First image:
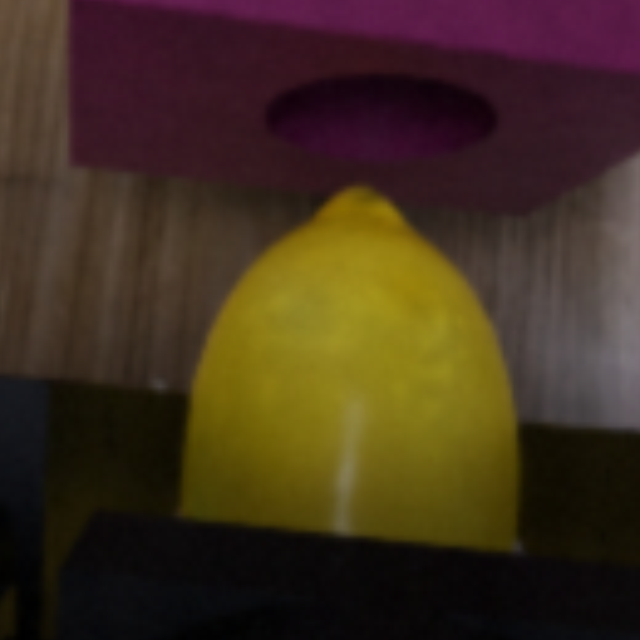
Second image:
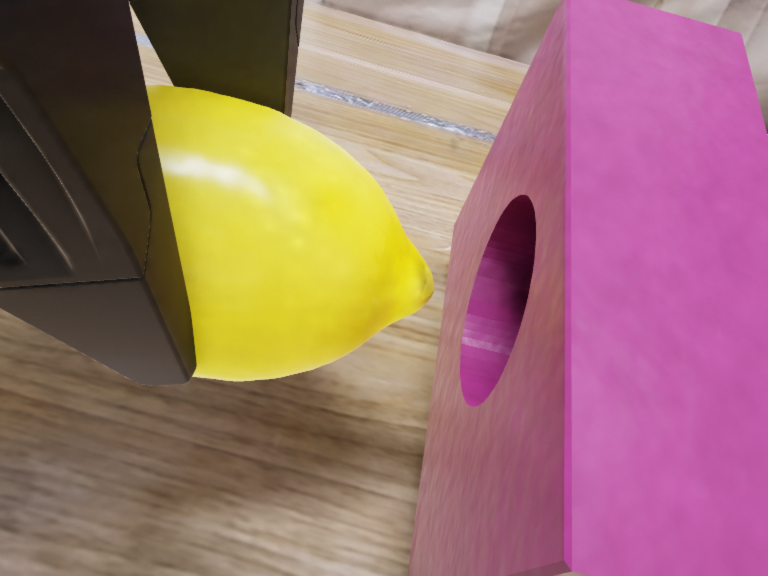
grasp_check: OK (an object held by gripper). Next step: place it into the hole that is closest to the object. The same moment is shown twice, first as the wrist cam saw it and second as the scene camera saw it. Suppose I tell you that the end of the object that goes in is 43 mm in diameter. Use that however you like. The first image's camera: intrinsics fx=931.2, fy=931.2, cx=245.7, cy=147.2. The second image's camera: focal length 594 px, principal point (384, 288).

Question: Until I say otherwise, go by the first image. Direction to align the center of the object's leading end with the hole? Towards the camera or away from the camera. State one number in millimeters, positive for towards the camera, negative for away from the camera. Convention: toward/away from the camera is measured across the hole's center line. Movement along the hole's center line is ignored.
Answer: 4
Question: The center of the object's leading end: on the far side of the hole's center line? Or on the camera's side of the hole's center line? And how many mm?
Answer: Far side, 4 mm
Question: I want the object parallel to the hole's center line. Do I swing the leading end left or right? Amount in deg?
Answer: Left, 1.4°
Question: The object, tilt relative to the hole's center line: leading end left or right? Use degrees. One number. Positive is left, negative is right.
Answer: -1.4
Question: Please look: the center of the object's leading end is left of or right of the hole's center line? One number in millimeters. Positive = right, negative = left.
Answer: -3
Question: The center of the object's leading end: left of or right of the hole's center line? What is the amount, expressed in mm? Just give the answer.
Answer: Left, 3 mm
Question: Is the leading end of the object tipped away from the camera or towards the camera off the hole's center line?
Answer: Towards
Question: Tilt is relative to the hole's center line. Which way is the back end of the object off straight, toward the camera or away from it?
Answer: Away from the camera, by 1.7°.
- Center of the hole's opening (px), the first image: (378, 122)
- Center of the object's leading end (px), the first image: (361, 186)
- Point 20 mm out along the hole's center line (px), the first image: (376, 223)
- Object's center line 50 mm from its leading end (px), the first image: (347, 459)
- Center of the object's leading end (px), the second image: (433, 291)
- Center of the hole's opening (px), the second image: (493, 300)
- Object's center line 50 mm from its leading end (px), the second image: (203, 236)
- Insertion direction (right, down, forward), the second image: [0.97, 0.24, 0.07]
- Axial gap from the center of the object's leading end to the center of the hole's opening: 12 mm
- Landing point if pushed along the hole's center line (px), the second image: (486, 303)
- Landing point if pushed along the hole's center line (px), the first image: (362, 129)
